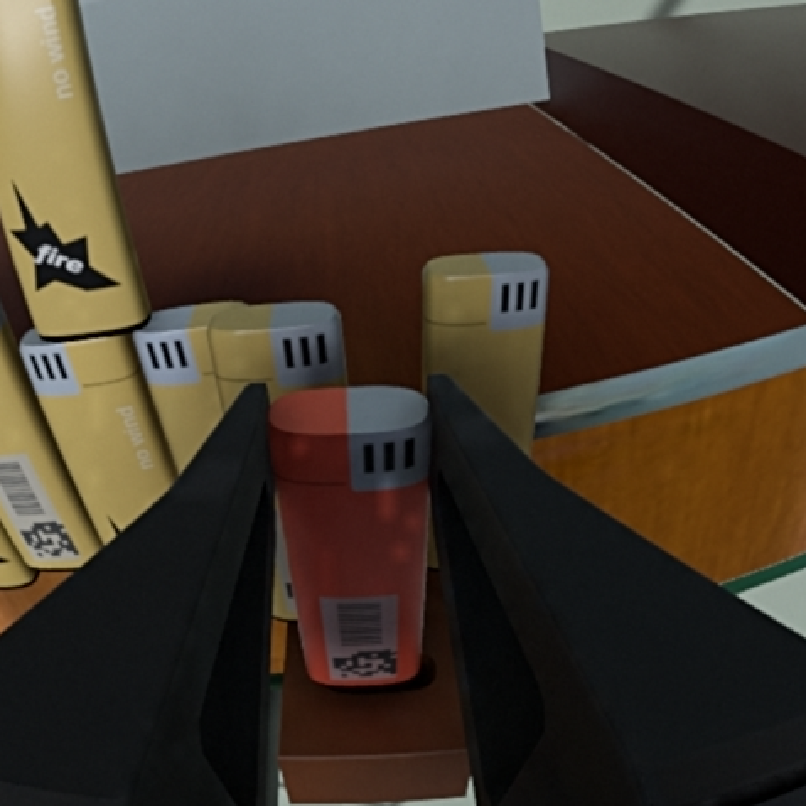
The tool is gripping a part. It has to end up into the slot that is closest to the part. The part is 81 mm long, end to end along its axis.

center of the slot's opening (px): (379, 672)
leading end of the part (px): (363, 667)
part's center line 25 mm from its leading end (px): (360, 611)
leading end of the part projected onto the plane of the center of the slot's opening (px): (363, 673)
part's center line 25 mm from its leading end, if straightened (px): (359, 600)
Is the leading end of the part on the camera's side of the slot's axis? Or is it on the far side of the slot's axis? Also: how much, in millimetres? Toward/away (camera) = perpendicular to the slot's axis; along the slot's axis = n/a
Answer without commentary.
0 mm
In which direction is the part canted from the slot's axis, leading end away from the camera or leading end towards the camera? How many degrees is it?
6.4° away
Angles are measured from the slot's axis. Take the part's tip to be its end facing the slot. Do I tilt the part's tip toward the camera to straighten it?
Yes.
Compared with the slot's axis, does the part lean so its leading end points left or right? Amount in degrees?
0.1° left
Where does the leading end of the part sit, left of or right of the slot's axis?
left
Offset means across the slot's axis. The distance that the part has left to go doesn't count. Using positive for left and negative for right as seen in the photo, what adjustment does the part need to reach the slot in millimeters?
-3 mm
